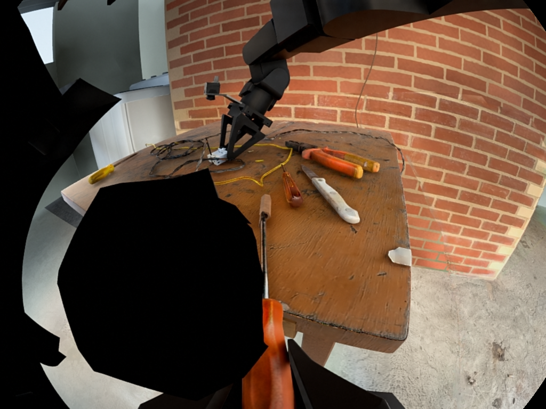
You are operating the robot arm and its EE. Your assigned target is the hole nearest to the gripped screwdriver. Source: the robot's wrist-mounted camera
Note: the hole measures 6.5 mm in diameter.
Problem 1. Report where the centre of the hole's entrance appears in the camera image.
(264, 215)
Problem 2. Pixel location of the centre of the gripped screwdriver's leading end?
(262, 211)
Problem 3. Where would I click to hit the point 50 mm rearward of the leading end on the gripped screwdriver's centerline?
(263, 246)
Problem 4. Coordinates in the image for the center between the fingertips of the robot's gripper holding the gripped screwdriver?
(266, 348)
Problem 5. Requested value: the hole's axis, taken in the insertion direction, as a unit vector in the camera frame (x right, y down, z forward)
[0.01, -0.51, 0.86]
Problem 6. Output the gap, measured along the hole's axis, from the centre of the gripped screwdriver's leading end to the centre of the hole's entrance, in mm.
3 mm
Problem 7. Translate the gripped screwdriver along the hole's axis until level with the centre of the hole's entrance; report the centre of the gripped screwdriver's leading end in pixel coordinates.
(263, 209)
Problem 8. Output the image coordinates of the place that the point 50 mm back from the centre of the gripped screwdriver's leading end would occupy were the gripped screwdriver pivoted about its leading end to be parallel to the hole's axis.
(259, 245)
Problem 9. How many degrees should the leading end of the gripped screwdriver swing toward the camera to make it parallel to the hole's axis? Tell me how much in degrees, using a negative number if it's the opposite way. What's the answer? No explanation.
-1
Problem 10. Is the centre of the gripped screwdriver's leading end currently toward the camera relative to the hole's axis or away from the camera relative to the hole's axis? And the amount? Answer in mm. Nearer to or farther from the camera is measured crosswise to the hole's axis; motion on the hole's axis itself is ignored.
Toward, 7 mm
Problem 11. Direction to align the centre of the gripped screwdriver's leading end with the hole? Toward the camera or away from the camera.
Away
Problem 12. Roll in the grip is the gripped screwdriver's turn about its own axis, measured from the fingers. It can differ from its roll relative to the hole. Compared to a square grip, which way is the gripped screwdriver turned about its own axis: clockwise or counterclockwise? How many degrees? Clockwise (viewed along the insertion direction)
Hard to tell from this view: probably between 15° clockwise and 38° counterclockwise. A closer look or another angle would help.
